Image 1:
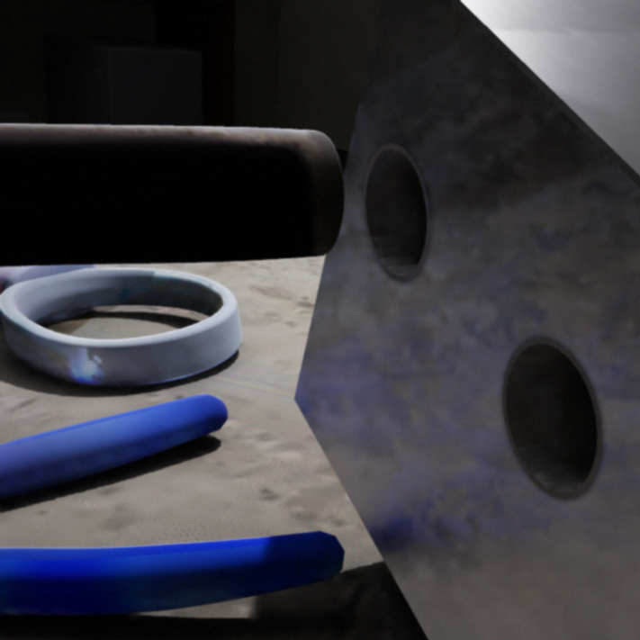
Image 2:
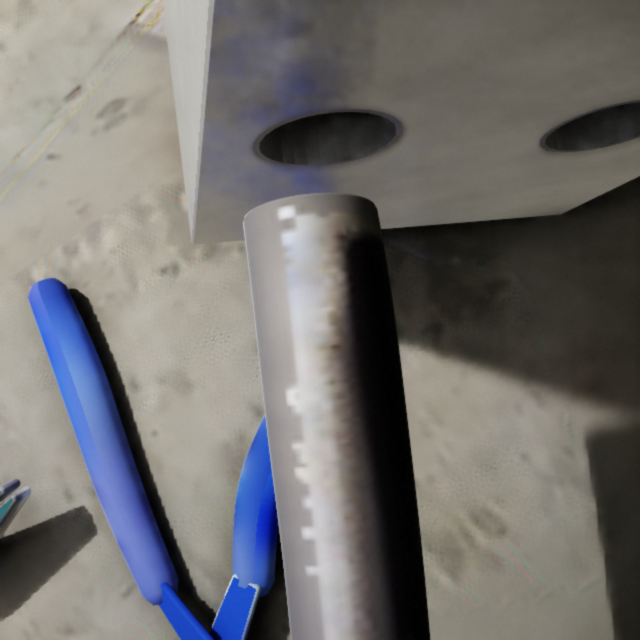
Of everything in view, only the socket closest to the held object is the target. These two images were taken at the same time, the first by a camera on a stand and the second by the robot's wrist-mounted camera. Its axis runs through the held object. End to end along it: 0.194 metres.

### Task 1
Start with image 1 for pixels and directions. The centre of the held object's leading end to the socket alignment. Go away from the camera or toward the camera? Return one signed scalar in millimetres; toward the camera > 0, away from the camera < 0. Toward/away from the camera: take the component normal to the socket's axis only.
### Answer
3.2
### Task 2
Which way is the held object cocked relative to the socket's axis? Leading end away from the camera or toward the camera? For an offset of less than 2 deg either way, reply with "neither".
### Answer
neither
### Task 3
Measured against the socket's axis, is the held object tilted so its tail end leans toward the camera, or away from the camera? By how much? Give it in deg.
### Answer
1.0 deg away
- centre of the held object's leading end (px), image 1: [322, 194]
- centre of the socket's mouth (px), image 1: [394, 214]
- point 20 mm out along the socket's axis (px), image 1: [265, 214]
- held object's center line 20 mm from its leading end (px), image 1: [181, 194]
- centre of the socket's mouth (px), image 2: [328, 141]
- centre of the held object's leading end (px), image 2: [309, 210]
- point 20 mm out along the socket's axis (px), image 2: [348, 280]
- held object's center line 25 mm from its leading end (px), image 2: [332, 393]
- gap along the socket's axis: 10.0 mm
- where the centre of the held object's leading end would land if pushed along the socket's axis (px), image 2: [299, 140]
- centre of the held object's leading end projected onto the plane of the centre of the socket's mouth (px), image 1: [383, 195]
